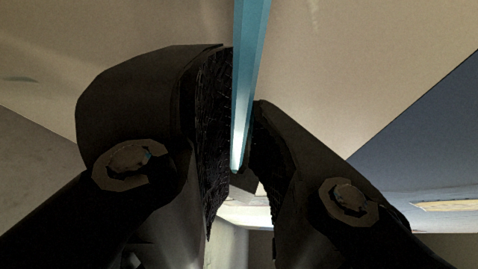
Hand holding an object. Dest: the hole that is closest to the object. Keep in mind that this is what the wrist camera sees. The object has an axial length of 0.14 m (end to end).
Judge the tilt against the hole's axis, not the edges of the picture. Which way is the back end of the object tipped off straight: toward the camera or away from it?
The back end is tipped away from the camera.
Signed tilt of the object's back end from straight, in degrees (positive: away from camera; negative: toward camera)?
+6°
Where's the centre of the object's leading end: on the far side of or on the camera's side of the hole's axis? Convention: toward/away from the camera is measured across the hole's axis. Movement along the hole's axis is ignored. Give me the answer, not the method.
Camera's side
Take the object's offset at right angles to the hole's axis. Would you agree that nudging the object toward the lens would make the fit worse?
Yes
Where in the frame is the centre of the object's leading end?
x=233, y=172
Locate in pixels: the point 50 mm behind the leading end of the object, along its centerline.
x=238, y=129
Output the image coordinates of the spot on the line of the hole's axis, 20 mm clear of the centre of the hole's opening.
x=240, y=157
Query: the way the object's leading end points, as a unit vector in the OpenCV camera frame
[-0.06, 0.53, 0.84]
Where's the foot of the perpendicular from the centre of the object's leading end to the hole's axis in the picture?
x=239, y=166
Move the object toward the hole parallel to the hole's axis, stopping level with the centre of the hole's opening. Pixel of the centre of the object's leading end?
x=233, y=173
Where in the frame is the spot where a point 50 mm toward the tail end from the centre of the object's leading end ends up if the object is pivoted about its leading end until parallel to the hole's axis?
x=236, y=141
